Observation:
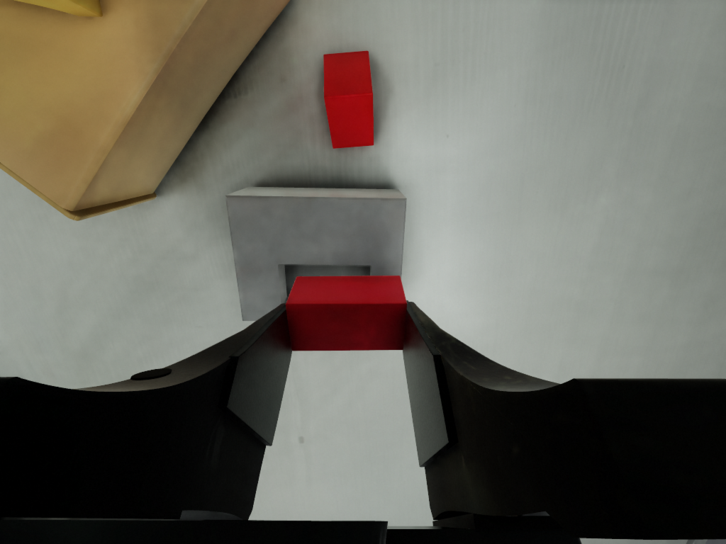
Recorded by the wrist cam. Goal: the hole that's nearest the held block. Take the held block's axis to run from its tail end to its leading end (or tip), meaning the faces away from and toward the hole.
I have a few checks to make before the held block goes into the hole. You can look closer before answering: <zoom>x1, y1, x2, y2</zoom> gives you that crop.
<zoom>210, 110, 470, 370</zoom>
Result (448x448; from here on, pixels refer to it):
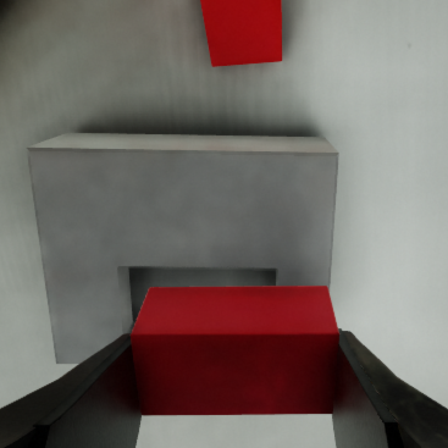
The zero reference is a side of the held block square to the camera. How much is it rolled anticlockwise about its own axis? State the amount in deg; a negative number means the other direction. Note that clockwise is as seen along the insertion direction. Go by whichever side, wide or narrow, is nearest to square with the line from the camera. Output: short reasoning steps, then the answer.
Across its leading end, its midline runs from (152, 324) to (326, 322)
Square to the camera, that would run from (152, 318) to (325, 328)
So it's rolled about 5° anticlockwise
=> +5
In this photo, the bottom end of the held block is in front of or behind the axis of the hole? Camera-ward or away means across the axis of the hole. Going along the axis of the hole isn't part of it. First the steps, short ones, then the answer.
Leading end at (239, 323), hole at (198, 305)
Gap along the axis ≈ 26.9 mm
Pushed straight in, it lands at (242, 288)
Its miss has a component of 24.3 px toward the viewer
Scale that way ≈ 2.72 px/mm
Offset = 24.3 / 2.72 = 8.9 mm
=> in front
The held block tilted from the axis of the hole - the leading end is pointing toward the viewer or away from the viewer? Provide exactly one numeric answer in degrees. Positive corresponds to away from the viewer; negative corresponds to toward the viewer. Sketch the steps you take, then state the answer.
If it were straight, the held block would be seen about 26° from end-on
It's seen about 31° from end-on
Its tail end leans 31 - 26 = 5° away from the viewer, so its leading end points toward the viewer
=> -5
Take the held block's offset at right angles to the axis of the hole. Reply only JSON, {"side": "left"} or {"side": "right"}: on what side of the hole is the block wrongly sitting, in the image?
{"side": "right"}
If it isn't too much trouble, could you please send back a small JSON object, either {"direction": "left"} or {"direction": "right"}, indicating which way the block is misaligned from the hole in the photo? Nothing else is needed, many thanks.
{"direction": "right"}
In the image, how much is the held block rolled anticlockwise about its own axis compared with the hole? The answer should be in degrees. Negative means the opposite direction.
+1
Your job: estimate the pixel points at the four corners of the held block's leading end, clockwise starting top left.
(148, 286), (328, 284), (324, 358), (157, 360)
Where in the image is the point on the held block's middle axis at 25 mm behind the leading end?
(236, 375)
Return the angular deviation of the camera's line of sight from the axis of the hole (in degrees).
25 degrees
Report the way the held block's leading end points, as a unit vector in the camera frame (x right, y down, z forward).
[-0.01, -0.45, 0.90]
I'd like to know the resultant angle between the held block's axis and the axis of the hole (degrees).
5 degrees
